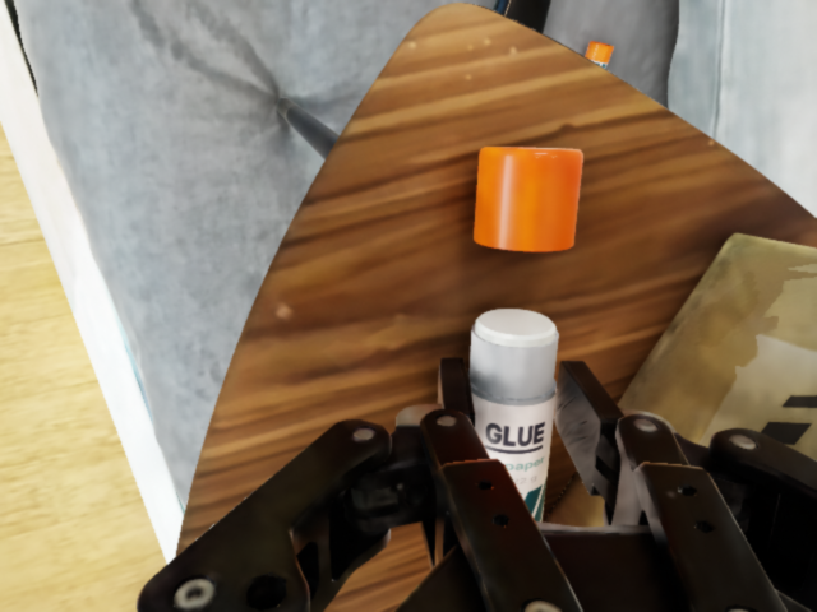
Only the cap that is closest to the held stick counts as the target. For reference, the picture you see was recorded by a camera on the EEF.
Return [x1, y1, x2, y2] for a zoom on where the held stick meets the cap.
[310, 110, 710, 510]
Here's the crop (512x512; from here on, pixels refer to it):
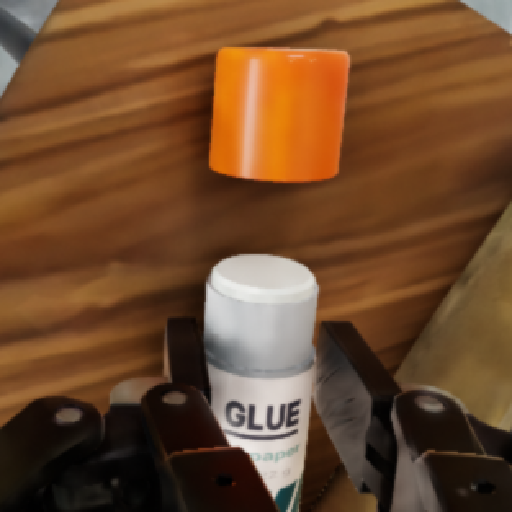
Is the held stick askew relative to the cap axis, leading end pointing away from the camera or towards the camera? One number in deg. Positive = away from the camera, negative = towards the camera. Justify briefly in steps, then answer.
Leading end at [263, 269]
30 mm back along its center line: [254, 388]
If it were straight, that would be at [253, 391]
The difference has a component of 3.4 px away from the camera
At about 1.97 px/mm, that's 3.4 / 1.97 = 1.7 mm
Its tail end leans asin(1.7 / 30) = 3° that way, so its leading end points towards the camera
Answer: -3
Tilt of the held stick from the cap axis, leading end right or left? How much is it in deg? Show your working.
Leading end at [263, 269]
30 mm back along its center line: [254, 388]
If it were straight, that would be at [253, 391]
The difference has a component of 0.7 px right
At about 4.35 px/mm, that's 0.7 / 4.35 = 0.2 mm
Its tail end leans asin(0.2 / 30) = 0° that way
Answer: 0°
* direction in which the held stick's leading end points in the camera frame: [0.01, -0.94, -0.34]
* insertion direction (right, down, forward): [0.02, -0.96, -0.29]
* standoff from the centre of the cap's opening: 21.8 mm
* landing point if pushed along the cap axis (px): [271, 172]
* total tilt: 3°
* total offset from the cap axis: 3.4 mm
